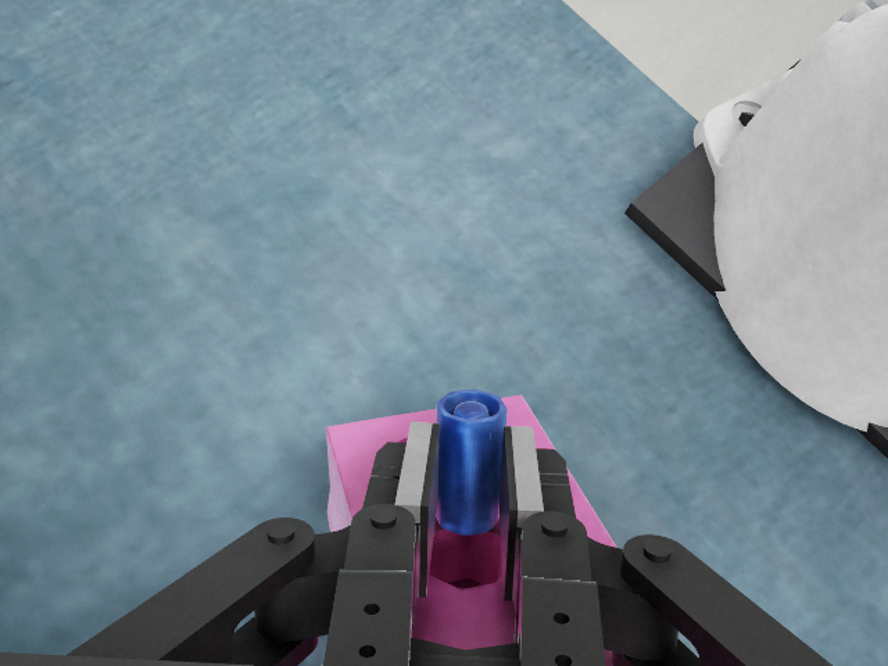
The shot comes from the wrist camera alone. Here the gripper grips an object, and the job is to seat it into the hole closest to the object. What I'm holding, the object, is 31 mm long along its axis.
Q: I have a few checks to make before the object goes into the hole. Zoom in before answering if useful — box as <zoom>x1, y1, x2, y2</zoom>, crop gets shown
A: <zoom>350, 370, 640, 660</zoom>
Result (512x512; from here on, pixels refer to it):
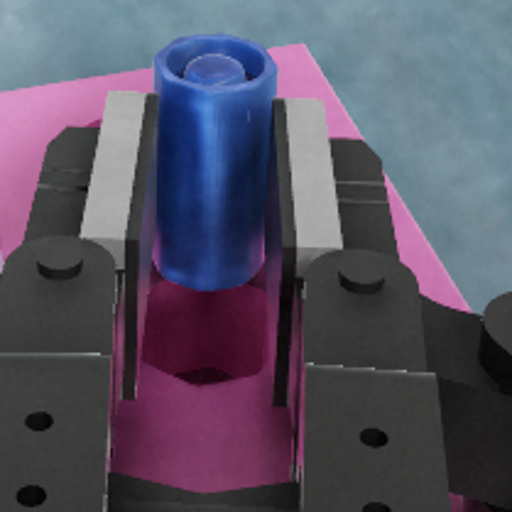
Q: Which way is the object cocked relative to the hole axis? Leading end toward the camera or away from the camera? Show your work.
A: If it were straight, the object would be seen about 47° from end-on
It's seen about 55° from end-on
Its rear end leans 55 - 47 = 8° away from the camera, so its leading end points toward the camera
Answer: Toward
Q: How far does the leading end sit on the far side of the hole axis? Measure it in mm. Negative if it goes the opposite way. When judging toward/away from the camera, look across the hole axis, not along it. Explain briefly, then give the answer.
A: Leading end at (207, 258), hole at (206, 326)
Gap along the axis ≈ 1.4 mm
Pushed straight in, it lands at (207, 265)
Its miss has a component of 60.4 px away from the camera
Scale that way ≈ 5.26 px/mm
Offset = 60.4 / 5.26 = 11.5 mm
Answer: 11.5
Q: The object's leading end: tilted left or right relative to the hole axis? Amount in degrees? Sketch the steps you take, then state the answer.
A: Leading end at (207, 258)
30 mm back along its center line: (215, 68)
If it were straight, that would be at (212, 84)
The difference has a component of 2.6 px right
At about 7.69 px/mm, that's 2.6 / 7.69 = 0.3 mm
Its rear end leans asin(0.3 / 30) = 1° that way, so its leading end points left
Answer: Left, 1°
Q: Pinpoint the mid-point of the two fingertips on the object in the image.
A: (211, 184)
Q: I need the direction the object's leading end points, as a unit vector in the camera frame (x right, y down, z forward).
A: [-0.03, 0.92, 0.40]
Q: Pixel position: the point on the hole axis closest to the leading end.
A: (206, 318)
